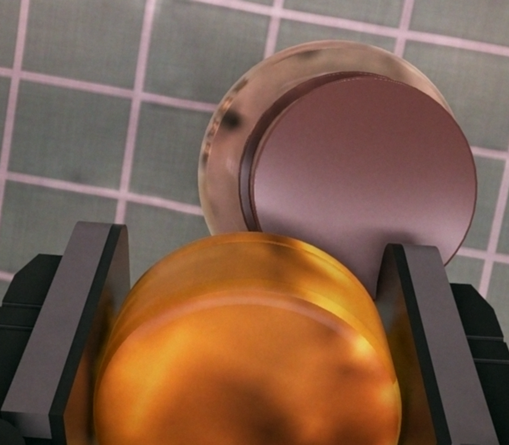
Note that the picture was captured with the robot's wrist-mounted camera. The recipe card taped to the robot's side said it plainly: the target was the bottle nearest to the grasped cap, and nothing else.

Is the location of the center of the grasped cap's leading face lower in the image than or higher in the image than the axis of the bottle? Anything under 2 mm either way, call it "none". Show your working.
Leading end at (248, 358), bottle at (365, 191)
Gap along the axis ≈ 7.8 mm
Pushed straight on, it lands at (248, 342)
Its miss has a component of 150.8 px toward the bottom of the picture
Scale that way ≈ 6.41 px/mm
Offset = 150.8 / 6.41 = 23.5 mm
Final answer: Lower
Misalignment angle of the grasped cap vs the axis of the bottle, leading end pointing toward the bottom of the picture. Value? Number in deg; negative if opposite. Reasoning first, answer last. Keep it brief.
Leading end at (248, 358)
10 mm back along its center line: (247, 398)
If it were straight, that would be at (248, 381)
The difference has a component of 17.6 px toward the bottom of the picture
At about 7.32 px/mm, that's 17.6 / 7.32 = 2.4 mm
Its rear end leans asin(2.4 / 10) = 14° that way, so its leading end points toward the top of the picture
Final answer: -14
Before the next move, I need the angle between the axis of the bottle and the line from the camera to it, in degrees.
10 deg
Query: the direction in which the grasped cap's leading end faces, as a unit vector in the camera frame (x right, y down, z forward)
[0.02, -0.36, 0.93]
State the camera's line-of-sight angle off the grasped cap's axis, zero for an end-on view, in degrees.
31 deg
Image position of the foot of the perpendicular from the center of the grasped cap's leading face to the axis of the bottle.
(374, 196)
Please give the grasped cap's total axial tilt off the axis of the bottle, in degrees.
14 deg
